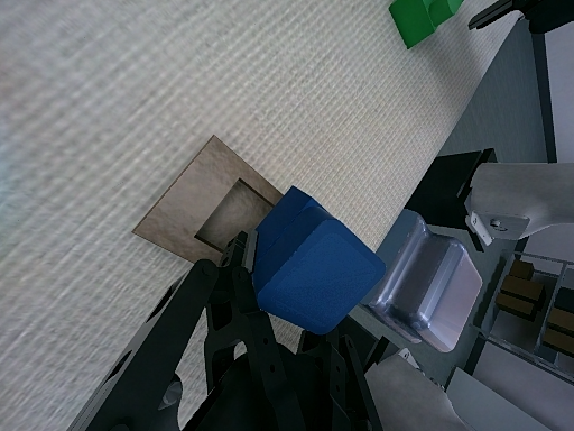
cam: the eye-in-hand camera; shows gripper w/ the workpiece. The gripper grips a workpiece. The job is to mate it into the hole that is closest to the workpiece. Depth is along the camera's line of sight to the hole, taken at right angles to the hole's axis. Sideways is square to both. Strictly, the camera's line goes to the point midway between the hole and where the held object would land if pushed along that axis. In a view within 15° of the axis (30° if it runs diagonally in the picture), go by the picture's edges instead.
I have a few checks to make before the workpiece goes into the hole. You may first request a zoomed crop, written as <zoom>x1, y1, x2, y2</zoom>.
<zoom>110, 90, 390, 370</zoom>
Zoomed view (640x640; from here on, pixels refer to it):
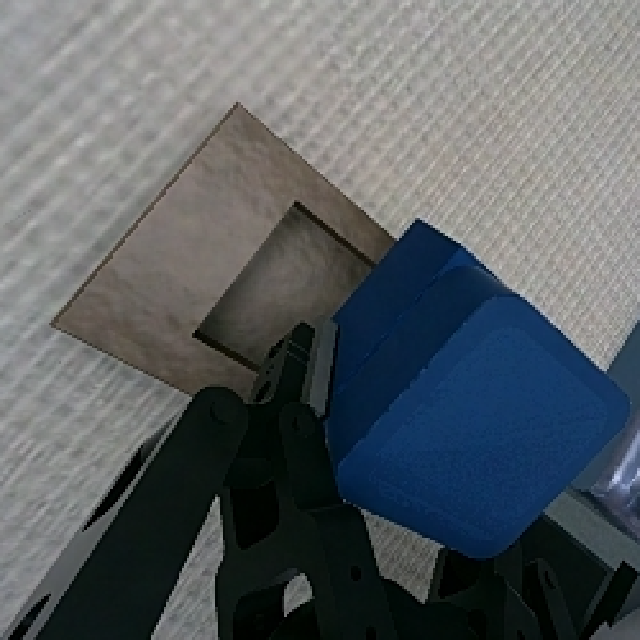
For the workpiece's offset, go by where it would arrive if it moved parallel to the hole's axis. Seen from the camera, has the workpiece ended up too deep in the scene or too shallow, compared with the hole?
Too deep
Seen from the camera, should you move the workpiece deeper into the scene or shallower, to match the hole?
Shallower
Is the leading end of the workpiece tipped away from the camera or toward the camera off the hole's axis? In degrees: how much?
2° away
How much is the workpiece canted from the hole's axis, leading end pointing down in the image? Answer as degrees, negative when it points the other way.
-15
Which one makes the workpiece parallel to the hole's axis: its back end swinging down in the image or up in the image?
Up
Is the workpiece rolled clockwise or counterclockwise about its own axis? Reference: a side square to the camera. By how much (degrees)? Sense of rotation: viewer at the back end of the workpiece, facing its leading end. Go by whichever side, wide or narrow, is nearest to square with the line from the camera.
16° counterclockwise
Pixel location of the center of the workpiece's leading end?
(421, 337)
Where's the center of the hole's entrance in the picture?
(312, 311)
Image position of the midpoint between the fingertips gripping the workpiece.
(388, 388)
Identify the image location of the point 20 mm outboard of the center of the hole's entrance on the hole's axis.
(326, 321)
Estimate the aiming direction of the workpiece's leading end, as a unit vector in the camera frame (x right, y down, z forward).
[-0.28, -0.33, 0.90]
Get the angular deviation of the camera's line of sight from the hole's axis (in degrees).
17
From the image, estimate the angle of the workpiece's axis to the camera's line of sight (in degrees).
33
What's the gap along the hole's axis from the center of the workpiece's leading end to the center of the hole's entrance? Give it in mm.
Can't tell exactly from this far: roughly 28 to 46 mm. A closer look would help.
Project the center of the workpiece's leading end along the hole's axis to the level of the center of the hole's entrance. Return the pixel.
(382, 318)
